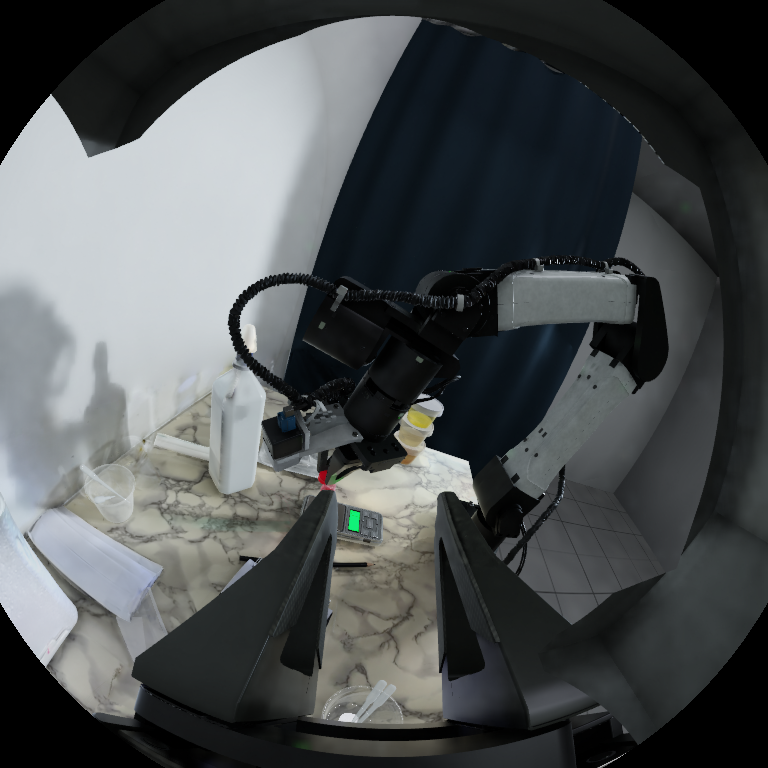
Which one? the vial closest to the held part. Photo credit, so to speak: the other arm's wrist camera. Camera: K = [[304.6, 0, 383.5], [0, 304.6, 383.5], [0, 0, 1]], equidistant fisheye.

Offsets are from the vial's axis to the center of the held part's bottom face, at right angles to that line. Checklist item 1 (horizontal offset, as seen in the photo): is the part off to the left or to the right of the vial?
Left
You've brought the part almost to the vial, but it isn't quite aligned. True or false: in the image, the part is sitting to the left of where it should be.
True
